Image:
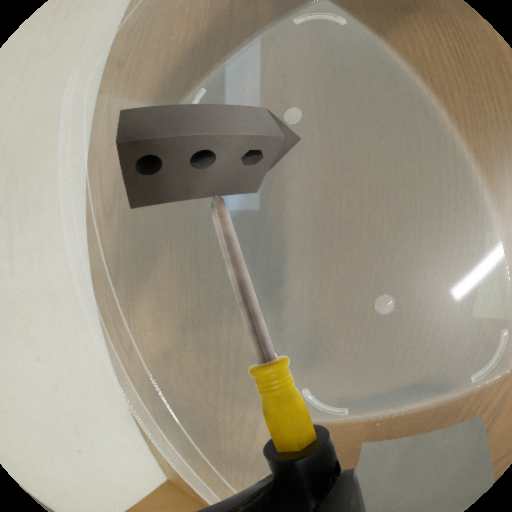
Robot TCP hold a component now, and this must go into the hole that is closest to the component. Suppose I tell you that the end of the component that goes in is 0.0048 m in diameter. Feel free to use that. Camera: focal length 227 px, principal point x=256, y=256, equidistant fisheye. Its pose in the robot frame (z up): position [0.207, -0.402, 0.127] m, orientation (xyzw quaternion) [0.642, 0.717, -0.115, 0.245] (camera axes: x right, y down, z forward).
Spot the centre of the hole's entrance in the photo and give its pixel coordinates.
x=203, y=159
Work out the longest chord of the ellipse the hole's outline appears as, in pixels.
27 px
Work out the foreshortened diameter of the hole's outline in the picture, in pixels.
18 px
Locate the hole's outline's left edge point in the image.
x=190, y=163
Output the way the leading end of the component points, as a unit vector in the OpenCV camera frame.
[-0.31, -0.90, 0.31]
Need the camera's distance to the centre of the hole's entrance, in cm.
8.0 cm
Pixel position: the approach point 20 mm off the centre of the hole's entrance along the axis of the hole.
x=216, y=205
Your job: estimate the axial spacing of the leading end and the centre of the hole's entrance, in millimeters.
17 mm
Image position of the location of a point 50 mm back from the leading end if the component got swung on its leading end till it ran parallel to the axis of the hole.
x=272, y=367
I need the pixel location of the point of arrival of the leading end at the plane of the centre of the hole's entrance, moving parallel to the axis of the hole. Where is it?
x=203, y=156
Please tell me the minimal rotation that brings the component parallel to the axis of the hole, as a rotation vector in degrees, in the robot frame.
[0, 0, 1]
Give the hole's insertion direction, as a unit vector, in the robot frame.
[-0.79, -0.56, -0.24]
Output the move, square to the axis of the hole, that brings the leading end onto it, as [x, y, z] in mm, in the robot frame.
[0.9, -0.9, -1.0]
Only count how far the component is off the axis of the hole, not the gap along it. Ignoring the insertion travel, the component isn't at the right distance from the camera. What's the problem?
It's too close to the camera.
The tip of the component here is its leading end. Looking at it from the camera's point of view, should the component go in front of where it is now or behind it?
behind
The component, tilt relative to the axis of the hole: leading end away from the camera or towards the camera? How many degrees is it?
Towards, 0.5°
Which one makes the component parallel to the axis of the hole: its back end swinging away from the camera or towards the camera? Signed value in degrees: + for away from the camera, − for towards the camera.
-0.5
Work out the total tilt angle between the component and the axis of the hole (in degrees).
0.9°
